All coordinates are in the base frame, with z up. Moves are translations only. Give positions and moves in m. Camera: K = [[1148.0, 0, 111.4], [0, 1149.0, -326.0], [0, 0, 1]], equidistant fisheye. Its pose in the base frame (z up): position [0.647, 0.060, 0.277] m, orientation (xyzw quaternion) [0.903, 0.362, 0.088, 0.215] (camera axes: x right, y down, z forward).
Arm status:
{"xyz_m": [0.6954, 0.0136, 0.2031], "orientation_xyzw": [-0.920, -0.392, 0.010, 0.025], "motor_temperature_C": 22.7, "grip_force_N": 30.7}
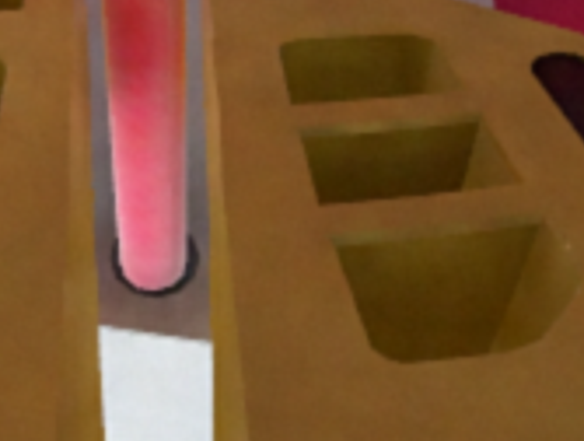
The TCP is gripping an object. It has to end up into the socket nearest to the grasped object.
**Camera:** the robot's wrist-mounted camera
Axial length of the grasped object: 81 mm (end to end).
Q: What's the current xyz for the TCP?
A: [0.6954, 0.0136, 0.2031]
